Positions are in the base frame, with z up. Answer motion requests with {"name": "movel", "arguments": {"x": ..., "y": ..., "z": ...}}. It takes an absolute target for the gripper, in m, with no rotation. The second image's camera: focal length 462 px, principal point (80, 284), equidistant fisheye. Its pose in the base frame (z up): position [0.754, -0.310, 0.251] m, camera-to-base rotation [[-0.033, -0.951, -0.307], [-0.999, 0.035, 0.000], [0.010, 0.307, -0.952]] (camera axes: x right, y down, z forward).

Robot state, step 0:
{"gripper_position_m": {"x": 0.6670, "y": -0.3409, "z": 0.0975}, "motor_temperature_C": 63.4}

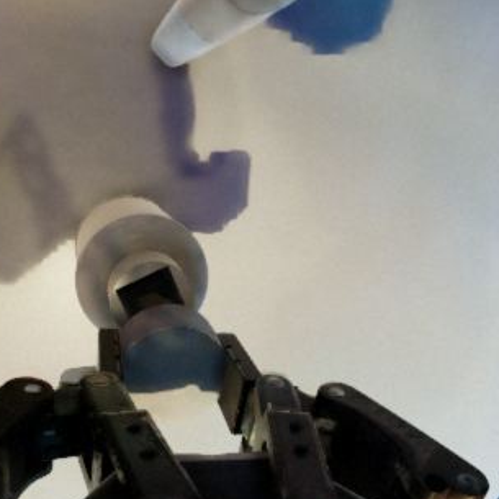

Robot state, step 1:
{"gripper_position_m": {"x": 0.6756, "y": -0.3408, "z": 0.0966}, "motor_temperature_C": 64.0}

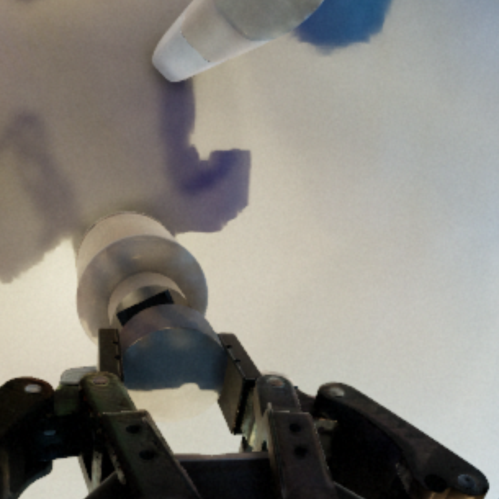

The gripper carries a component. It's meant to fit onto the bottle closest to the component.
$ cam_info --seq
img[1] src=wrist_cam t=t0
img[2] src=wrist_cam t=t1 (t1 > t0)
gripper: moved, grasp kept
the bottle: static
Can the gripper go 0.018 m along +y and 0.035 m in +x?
{"name": "movel", "arguments": {"x": 0.7106, "y": -0.3228, "z": 0.0966}}
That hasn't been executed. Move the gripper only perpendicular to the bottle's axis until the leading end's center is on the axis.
{"name": "movel", "arguments": {"x": 0.6847, "y": -0.3361, "z": 0.0966}}
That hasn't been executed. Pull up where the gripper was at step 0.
{"x": 0.6670, "y": -0.3409, "z": 0.0975}
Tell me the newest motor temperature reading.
64.0 C
